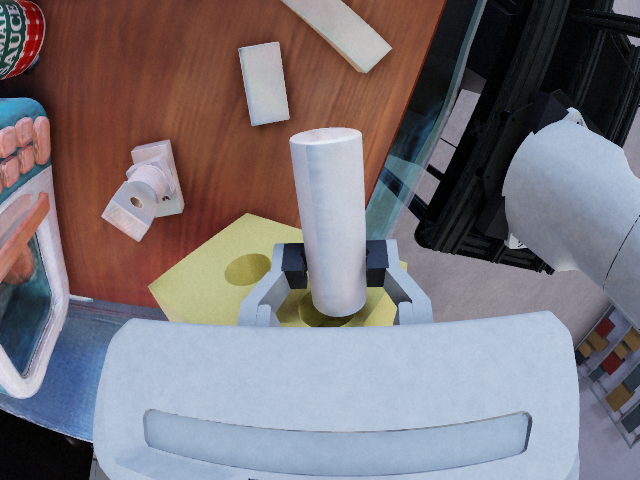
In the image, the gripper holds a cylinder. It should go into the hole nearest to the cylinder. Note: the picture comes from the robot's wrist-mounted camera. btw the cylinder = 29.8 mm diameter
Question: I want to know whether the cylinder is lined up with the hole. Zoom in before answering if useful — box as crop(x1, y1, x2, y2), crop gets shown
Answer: crop(220, 90, 520, 390)
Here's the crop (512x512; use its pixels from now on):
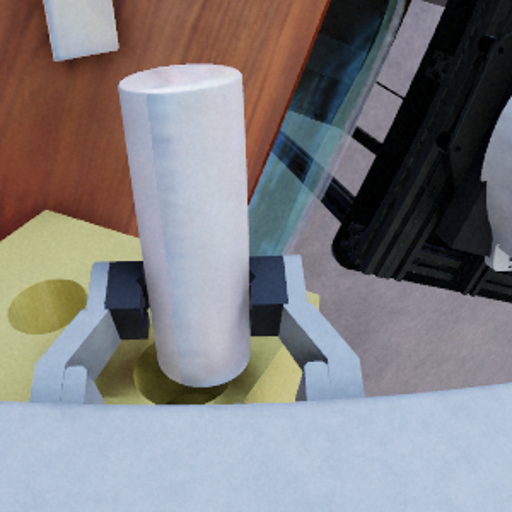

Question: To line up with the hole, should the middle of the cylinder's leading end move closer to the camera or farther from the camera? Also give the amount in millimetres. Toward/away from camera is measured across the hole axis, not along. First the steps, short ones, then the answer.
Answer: Leading end at x=204, y=354, hole at x=184, y=368
Gap along the axis ≈ 6.3 mm
Pushed straight in, it lands at x=205, y=367
Its miss has a component of 2.5 px closer to the camera
Scale that way ≈ 2.23 px/mm
Offset = 2.5 / 2.23 = 1.1 mm
So: Farther, 1.1 mm

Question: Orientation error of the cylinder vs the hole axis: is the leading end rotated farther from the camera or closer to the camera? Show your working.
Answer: If it were straight, the cylinder would be seen about 43° from end-on
It's seen about 47° from end-on
Its tail end leans 47 - 43 = 4° farther from the camera, so its leading end points closer to the camera
So: Closer

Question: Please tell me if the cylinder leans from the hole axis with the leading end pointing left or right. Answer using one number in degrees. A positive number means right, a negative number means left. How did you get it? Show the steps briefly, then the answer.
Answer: Leading end at x=204, y=354
50 mm back along its center line: x=192, y=216
If it were straight, that would be at x=186, y=224
The difference has a component of 7.2 px right
At about 3.76 px/mm, that's 7.2 / 3.76 = 1.9 mm
Its tail end leans asin(1.9 / 50) = 2° that way, so its leading end points left
So: -2

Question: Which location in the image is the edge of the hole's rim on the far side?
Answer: x=179, y=333

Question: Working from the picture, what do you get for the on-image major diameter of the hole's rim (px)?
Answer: 102 px

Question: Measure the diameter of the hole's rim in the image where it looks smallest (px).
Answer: 75 px

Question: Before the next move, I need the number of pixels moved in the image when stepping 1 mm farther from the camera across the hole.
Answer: 2.2

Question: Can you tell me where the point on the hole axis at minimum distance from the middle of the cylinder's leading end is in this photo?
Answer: x=182, y=355
